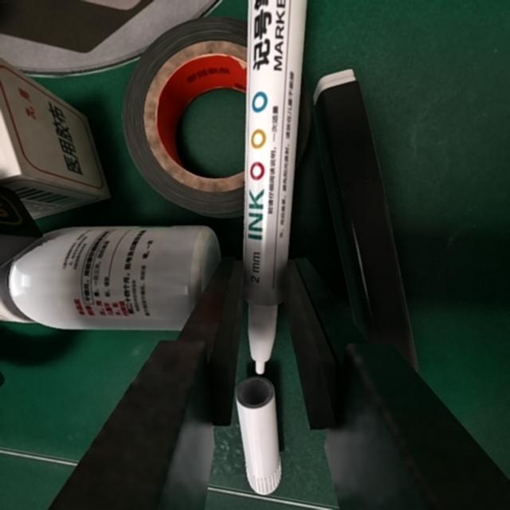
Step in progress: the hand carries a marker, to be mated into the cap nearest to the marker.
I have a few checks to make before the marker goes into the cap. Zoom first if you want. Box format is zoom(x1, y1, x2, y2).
zoom(190, 300, 340, 450)
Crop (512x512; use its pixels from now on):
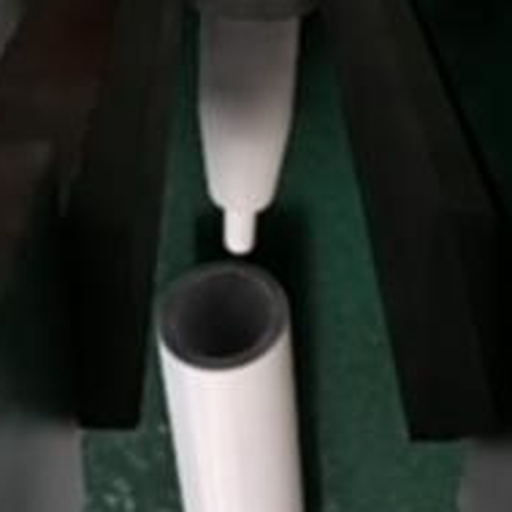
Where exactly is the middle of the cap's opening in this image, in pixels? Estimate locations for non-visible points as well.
[222, 310]
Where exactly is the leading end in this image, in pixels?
[238, 249]
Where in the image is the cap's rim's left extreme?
[171, 318]
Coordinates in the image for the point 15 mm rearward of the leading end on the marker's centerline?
[244, 135]
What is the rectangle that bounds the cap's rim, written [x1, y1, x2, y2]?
[171, 271, 272, 356]
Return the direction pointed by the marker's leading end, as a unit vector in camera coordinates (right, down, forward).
[-0.03, 0.97, 0.25]
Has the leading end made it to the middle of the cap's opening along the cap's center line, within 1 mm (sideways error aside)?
No
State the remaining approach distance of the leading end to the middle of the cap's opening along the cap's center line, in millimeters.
4.6 mm
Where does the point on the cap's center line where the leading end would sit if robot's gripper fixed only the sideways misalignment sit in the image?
[218, 275]
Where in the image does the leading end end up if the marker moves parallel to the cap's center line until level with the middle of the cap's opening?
[242, 283]
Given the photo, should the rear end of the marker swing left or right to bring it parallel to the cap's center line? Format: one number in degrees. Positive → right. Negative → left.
-7
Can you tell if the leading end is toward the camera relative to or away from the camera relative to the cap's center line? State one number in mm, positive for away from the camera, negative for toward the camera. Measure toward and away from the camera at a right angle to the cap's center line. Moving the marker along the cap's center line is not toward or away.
3.3
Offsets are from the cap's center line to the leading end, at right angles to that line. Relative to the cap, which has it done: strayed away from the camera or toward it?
away
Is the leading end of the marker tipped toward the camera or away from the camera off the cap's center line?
Away
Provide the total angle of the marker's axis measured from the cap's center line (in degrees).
7°
